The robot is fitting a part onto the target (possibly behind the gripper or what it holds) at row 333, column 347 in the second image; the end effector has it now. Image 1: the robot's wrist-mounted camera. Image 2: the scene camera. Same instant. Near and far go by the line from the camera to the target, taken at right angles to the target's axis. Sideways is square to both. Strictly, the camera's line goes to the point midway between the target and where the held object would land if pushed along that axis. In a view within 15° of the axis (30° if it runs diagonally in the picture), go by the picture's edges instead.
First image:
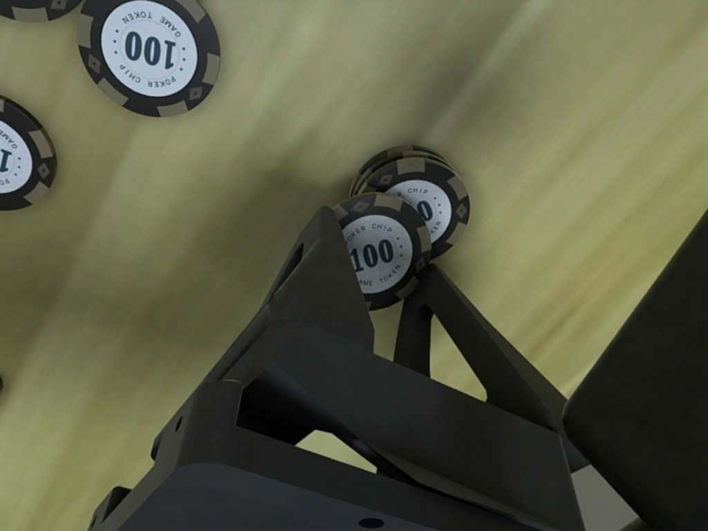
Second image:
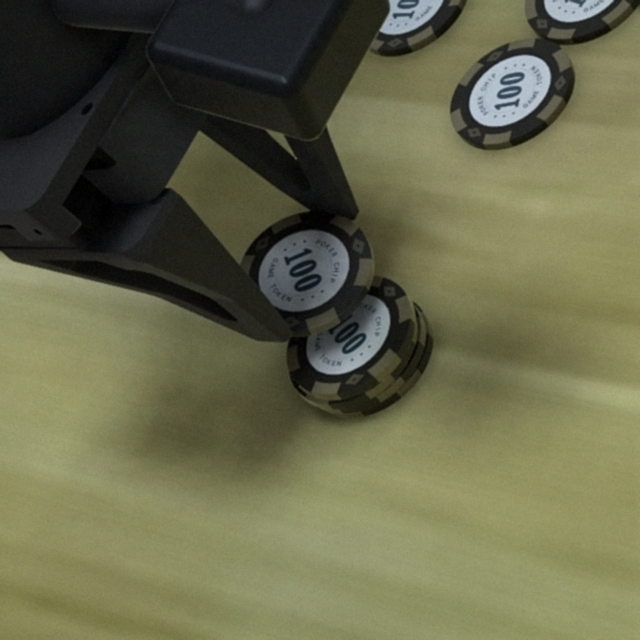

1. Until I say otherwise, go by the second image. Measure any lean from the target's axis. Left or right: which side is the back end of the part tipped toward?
Right
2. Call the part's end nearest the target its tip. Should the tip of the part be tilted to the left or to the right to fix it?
The tip should be tilted to the right.
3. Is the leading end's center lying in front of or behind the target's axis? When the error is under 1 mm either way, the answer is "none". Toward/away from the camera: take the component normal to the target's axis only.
Behind
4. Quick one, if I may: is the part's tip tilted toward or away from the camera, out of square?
Away
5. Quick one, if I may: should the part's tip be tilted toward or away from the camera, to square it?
Toward
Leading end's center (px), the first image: (370, 251)
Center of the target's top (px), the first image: (412, 216)
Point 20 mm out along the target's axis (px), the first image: (423, 247)
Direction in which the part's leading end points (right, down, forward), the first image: [-0.22, -0.36, 0.91]
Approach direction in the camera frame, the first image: [-0.09, -0.55, 0.83]
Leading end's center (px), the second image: (307, 276)
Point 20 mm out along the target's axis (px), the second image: (313, 294)
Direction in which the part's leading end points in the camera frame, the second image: [0.30, 0.50, 0.81]
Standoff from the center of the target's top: 11.6 mm
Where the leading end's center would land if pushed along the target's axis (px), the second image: (326, 298)
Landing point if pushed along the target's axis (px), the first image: (366, 233)
